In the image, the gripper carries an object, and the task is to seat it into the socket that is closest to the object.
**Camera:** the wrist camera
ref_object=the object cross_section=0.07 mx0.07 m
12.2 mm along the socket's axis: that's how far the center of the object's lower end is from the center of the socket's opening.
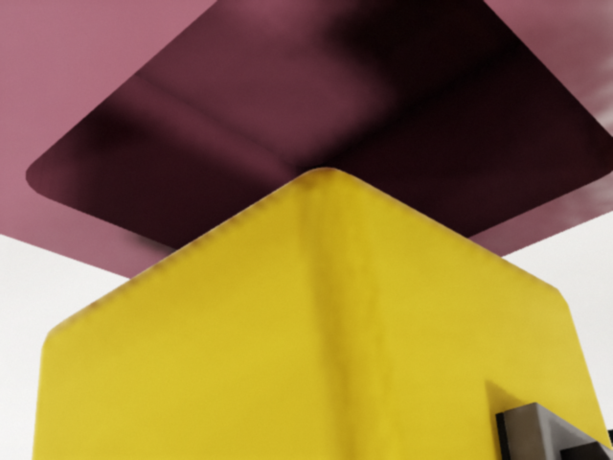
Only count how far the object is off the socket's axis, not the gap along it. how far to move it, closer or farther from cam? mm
closer, 22 mm
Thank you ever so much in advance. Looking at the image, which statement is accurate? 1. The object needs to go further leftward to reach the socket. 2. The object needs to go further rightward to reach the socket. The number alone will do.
2
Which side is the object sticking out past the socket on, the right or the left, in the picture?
left
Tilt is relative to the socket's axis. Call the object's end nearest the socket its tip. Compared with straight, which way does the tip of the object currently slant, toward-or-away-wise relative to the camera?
Toward the camera
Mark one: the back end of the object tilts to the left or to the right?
right
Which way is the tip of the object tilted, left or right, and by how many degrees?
Left, 2.2 degrees
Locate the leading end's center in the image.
(308, 301)
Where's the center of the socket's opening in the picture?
(331, 172)
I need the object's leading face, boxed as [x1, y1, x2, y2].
[48, 151, 554, 379]
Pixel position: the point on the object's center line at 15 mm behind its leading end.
(317, 381)
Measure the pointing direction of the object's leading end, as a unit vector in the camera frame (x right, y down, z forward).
[-0.10, -0.87, 0.49]
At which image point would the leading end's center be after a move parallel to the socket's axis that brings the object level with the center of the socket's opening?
(304, 243)
